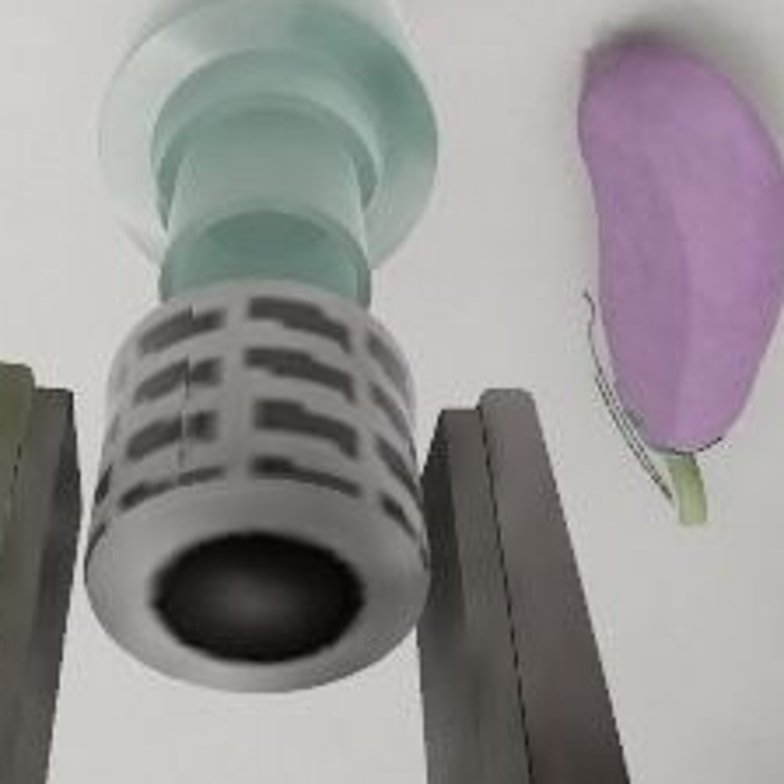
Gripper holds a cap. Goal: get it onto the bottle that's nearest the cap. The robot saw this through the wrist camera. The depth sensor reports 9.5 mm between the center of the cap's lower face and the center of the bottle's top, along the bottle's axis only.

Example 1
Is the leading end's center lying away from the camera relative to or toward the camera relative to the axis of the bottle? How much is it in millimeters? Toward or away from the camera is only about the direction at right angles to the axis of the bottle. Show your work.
Leading end at (260, 405), bottle at (265, 292)
Gap along the axis ≈ 9.5 mm
Pushed straight on, it lands at (261, 346)
Its miss has a component of 54.3 px away from the camera
Scale that way ≈ 8.81 px/mm
Offset = 54.3 / 8.81 = 6.2 mm
Answer: 6.2 mm away
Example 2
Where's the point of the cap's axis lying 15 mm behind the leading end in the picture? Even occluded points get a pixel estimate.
(257, 524)
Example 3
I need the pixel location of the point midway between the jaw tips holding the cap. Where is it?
(252, 461)
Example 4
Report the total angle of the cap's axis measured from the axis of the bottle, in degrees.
2
